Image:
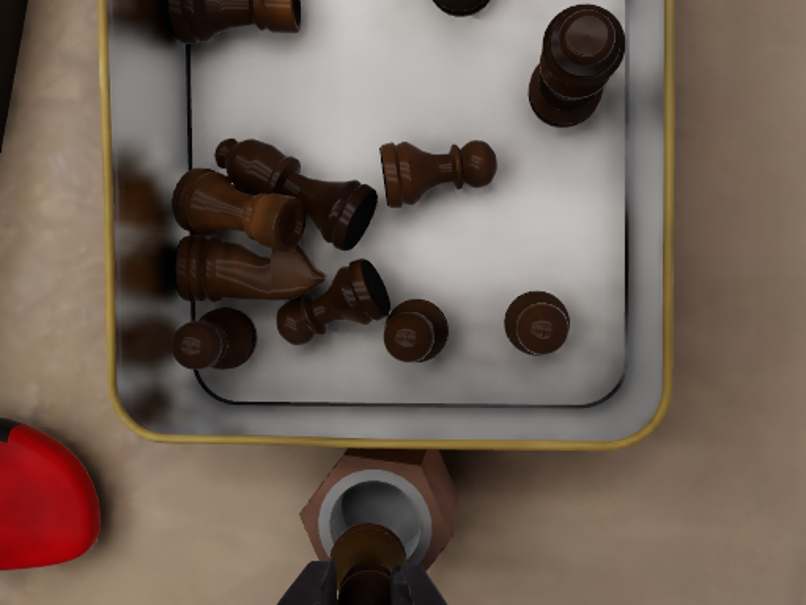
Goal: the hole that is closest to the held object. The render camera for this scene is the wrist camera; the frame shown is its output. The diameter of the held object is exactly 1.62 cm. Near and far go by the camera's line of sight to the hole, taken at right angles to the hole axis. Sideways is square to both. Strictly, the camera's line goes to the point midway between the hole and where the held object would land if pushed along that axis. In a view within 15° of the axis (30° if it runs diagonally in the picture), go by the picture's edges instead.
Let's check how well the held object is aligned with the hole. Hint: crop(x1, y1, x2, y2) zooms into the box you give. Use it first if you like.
crop(260, 405, 460, 605)
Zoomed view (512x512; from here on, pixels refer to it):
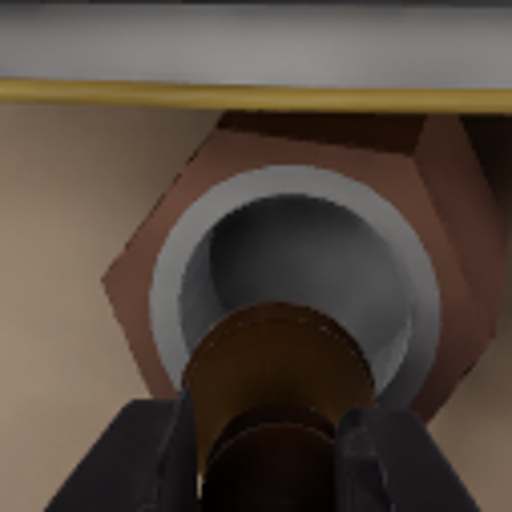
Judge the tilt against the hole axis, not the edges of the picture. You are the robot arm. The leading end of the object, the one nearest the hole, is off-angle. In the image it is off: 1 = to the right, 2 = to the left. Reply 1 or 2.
2
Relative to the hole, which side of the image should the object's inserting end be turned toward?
Right
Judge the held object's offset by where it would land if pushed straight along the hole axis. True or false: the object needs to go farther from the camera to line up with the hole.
False
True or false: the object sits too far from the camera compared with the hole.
True
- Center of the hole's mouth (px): (294, 310)
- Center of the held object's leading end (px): (277, 386)
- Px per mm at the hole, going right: 11.3
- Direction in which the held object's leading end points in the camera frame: [-0.05, -0.04, 1.00]
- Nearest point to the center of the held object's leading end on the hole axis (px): (278, 346)
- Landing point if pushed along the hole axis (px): (293, 348)
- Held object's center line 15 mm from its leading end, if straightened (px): (246, 458)
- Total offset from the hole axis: 3 mm
